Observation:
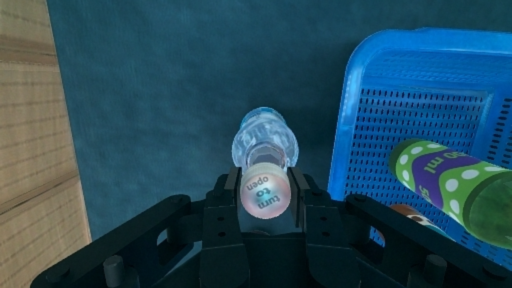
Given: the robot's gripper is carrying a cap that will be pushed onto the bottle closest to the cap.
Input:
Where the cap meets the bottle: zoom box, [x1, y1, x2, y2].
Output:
[220, 130, 320, 230]
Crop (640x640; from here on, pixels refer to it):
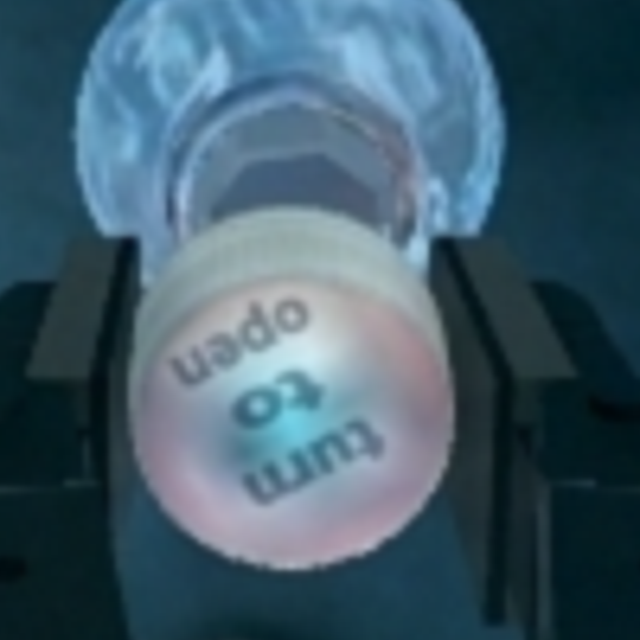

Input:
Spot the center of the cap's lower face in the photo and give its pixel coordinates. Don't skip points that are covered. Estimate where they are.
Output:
(286, 352)

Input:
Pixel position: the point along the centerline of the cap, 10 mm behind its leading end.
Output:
(290, 395)

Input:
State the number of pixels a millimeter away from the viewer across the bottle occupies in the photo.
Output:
8.2

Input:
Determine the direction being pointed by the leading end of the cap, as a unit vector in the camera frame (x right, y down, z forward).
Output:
[0.00, -0.23, 0.97]

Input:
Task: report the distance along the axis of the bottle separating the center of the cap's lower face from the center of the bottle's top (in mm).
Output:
25.2 mm

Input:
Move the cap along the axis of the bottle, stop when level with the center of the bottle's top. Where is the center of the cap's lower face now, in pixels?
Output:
(282, 262)

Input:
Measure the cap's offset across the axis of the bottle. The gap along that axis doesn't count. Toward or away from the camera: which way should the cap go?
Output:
Toward the camera

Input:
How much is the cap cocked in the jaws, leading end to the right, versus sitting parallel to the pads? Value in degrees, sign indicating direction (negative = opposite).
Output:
0.0

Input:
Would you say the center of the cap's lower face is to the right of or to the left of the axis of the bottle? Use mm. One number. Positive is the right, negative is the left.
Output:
-1.8

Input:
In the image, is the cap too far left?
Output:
Yes

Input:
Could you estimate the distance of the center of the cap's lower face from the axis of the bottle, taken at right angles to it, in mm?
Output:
2.7 mm
